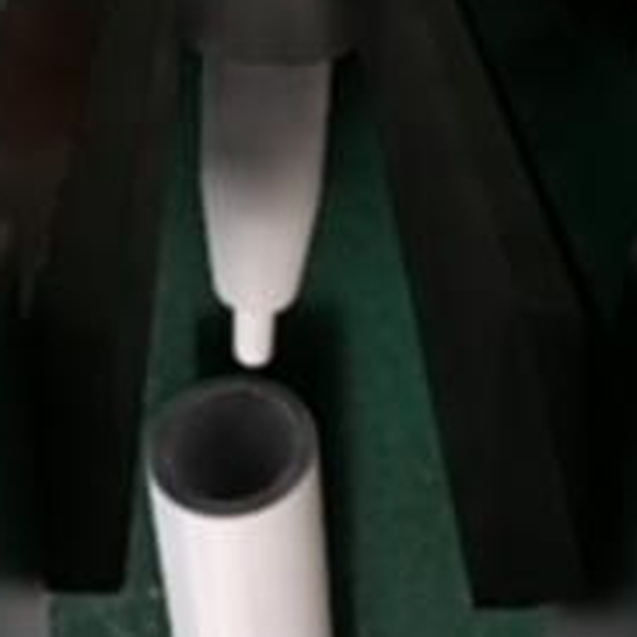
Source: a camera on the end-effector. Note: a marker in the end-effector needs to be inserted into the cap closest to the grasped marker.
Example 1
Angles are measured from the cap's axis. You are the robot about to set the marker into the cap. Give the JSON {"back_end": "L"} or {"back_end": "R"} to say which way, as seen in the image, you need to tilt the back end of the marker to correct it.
{"back_end": "L"}
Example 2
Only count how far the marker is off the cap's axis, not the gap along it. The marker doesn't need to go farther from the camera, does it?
No, it doesn't.
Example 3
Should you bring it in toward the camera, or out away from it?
In toward the camera
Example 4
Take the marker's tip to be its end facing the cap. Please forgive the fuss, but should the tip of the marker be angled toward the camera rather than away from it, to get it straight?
Yes
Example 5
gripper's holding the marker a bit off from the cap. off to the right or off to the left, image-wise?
to the right
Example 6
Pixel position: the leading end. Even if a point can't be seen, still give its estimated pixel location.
(252, 361)
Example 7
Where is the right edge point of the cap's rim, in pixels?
(295, 431)
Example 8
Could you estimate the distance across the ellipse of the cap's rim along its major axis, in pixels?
131 px
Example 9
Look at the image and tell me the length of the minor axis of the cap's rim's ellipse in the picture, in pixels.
108 px
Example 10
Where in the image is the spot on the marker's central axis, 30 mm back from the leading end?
(267, 51)
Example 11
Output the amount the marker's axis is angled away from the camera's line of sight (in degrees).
46.7 deg
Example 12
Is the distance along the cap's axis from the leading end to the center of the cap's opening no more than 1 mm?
No
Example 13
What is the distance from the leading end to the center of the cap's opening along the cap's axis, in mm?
4.6 mm
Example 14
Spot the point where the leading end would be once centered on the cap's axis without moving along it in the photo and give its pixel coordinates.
(225, 394)
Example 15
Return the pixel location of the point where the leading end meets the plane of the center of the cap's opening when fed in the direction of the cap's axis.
(257, 405)
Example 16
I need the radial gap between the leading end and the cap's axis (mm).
4.2 mm
